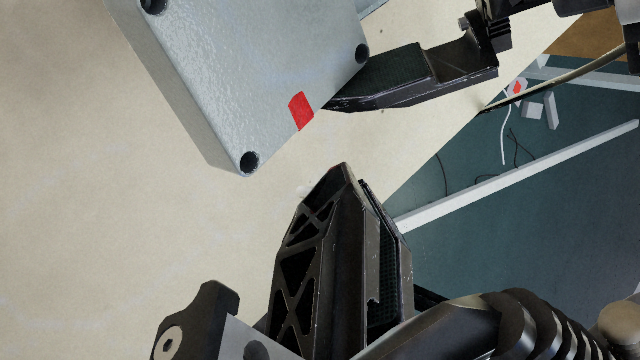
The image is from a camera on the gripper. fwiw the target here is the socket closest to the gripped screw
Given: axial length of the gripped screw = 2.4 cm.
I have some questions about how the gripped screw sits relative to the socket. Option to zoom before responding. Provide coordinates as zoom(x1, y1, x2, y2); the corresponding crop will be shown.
zoom(240, 130, 340, 230)
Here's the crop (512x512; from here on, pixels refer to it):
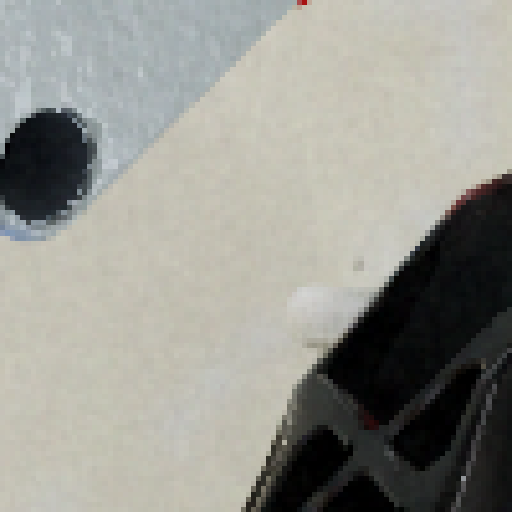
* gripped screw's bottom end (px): (300, 315)
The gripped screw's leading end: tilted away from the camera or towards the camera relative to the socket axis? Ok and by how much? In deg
Can't tell exactly from this view: somewhere between 23° towards and 5° away. I'd look again from closer, or from another side.
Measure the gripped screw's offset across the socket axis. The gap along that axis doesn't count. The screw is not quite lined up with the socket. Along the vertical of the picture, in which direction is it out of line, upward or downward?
Downward
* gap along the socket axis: 22.8 mm
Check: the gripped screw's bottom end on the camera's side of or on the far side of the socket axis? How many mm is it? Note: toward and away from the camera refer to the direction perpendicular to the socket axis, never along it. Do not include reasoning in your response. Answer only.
far side, 4.6 mm
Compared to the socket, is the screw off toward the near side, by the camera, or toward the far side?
Toward the far side, 4.6 mm.
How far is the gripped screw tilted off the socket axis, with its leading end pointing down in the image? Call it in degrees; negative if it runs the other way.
12
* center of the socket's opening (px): (47, 167)
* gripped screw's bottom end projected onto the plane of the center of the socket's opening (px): (75, 232)
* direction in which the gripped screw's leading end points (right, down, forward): [-0.79, -0.05, 0.62]
